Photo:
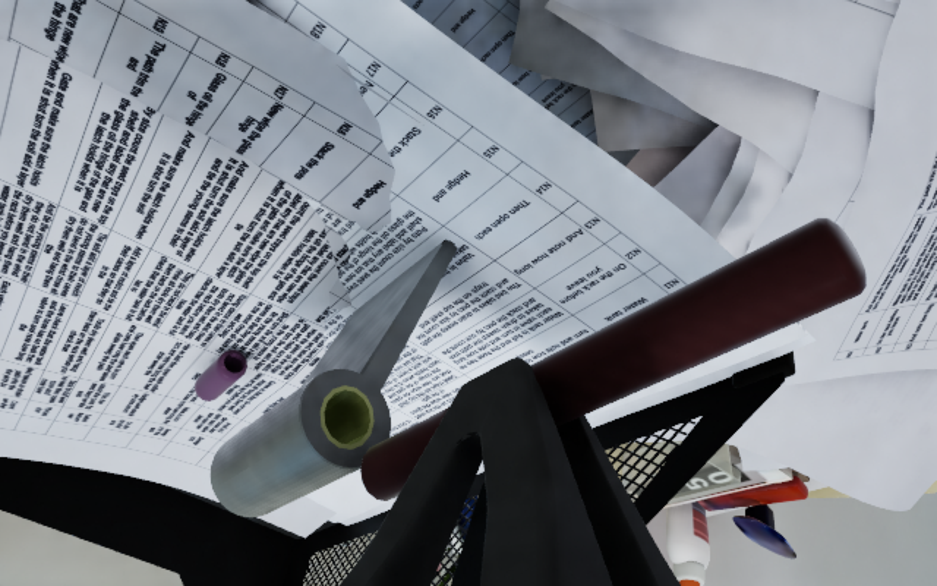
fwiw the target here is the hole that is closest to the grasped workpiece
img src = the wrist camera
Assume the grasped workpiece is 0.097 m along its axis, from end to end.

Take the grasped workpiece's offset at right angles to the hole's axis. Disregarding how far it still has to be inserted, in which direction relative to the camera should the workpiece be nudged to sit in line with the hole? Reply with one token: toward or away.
away
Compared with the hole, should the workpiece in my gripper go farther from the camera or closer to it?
It should go farther from the camera.
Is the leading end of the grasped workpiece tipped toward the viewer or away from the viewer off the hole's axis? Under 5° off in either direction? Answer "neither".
toward
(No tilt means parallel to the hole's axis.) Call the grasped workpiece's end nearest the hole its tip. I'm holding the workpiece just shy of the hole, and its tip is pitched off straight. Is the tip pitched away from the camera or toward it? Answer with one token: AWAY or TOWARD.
TOWARD
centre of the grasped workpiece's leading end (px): (377, 474)
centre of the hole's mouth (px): (347, 416)
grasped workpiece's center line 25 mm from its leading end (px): (461, 434)
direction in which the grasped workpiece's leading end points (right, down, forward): [-0.70, 0.44, 0.56]
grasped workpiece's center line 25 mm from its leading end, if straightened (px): (447, 442)
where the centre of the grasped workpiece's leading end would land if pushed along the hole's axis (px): (360, 482)
